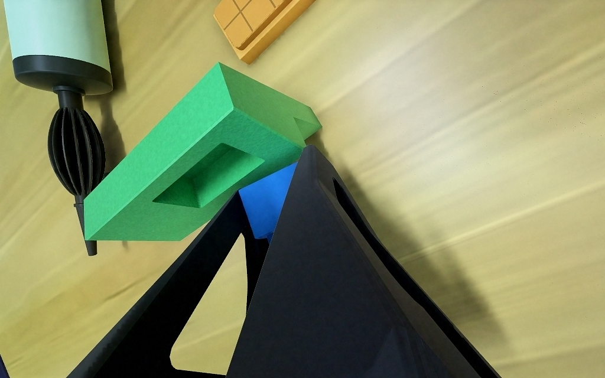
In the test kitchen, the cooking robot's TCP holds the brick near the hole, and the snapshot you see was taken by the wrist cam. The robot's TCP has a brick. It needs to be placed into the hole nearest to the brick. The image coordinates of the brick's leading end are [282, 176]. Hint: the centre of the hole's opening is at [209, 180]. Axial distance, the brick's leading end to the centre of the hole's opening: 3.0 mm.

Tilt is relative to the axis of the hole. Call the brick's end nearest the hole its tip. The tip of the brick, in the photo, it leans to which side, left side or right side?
left

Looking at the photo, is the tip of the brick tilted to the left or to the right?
To the left.

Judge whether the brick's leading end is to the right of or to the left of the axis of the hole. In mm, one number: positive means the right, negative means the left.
25

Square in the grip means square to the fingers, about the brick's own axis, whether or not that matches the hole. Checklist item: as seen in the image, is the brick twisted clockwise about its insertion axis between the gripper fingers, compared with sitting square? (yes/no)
Yes

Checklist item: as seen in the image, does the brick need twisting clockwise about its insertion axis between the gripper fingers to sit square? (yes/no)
No

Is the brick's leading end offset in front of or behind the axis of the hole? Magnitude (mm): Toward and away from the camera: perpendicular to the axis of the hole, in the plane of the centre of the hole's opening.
8 mm behind

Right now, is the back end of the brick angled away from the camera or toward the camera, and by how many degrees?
Away from the camera, 8 degrees

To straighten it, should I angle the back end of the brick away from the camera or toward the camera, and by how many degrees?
Toward the camera, 8 degrees

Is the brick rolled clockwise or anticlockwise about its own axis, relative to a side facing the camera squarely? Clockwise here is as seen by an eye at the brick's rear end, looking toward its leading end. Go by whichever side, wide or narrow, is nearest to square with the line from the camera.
Anticlockwise

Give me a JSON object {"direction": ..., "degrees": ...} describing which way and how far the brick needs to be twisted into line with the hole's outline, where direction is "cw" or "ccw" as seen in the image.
{"direction": "ccw", "degrees": 15}

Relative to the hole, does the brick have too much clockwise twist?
Yes.

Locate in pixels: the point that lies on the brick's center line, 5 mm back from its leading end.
[286, 188]

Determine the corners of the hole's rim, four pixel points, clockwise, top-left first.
[151, 201], [221, 142], [265, 160], [200, 208]

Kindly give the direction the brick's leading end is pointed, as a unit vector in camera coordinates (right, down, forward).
[-0.37, -0.89, 0.26]

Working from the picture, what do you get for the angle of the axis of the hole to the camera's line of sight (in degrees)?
59

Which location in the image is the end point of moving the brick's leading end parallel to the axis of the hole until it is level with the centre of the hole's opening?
[279, 170]

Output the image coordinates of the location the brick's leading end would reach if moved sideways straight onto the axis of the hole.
[211, 188]

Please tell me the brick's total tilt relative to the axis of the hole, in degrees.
8
